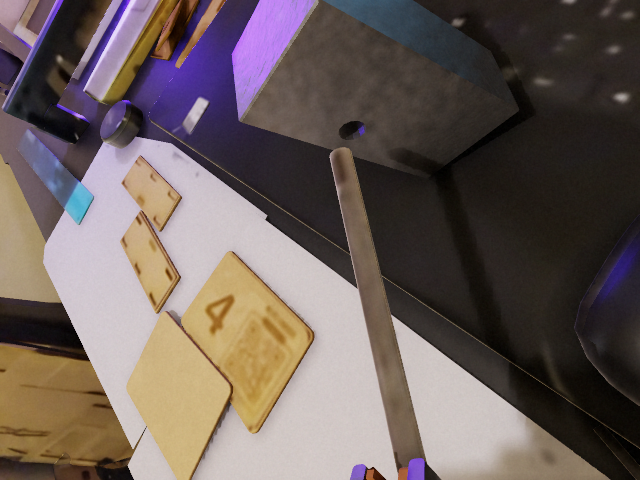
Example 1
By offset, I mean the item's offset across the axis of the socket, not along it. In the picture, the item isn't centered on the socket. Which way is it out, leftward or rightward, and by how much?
Leftward, 6.2 mm

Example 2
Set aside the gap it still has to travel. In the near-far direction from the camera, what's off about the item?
It's too near the camera.
